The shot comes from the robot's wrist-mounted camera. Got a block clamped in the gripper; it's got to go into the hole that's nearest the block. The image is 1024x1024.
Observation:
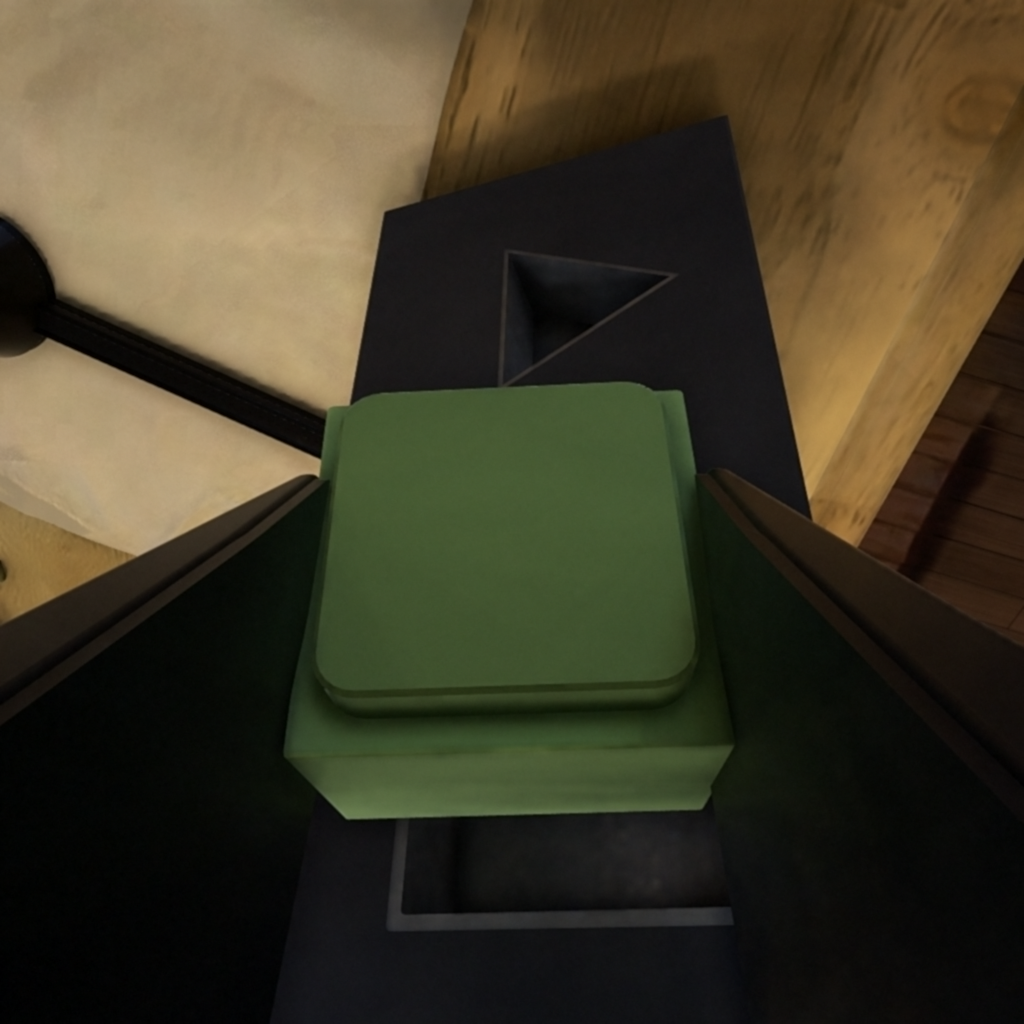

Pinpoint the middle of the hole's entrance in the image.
[561, 736]
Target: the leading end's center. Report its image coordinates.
[518, 647]
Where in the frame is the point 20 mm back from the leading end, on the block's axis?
[506, 546]
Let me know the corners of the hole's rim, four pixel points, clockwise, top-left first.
[427, 613], [706, 576], [745, 906], [399, 915]
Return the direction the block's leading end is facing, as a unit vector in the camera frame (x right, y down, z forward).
[0.05, 0.54, 0.84]
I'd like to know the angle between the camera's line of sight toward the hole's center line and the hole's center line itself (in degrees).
24.4°
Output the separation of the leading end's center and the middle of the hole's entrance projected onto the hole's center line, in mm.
15.7 mm
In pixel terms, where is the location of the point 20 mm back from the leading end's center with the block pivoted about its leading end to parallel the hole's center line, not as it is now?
[440, 545]
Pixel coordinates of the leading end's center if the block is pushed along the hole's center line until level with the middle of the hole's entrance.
[561, 704]
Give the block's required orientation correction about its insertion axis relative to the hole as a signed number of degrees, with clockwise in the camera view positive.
2.1°
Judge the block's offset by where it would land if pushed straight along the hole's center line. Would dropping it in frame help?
Yes
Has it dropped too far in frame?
No
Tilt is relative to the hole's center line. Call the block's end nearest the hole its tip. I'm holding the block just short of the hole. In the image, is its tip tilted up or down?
Up
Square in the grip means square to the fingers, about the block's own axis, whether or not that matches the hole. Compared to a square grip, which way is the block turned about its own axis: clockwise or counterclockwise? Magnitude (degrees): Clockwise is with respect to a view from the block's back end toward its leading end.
counterclockwise, 1.9°
